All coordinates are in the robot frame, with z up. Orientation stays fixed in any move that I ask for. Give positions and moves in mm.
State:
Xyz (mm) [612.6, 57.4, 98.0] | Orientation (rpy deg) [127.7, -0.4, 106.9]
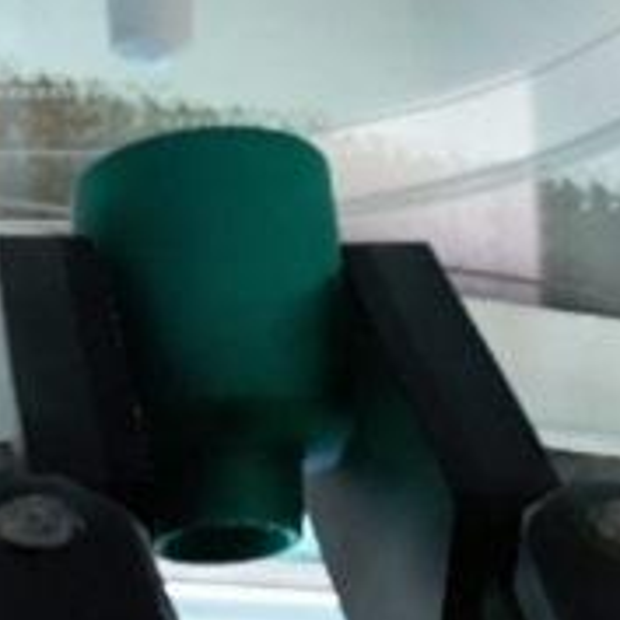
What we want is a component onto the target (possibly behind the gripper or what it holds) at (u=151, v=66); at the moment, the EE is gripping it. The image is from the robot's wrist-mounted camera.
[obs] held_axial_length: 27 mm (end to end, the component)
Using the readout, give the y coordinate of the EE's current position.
57.4 mm
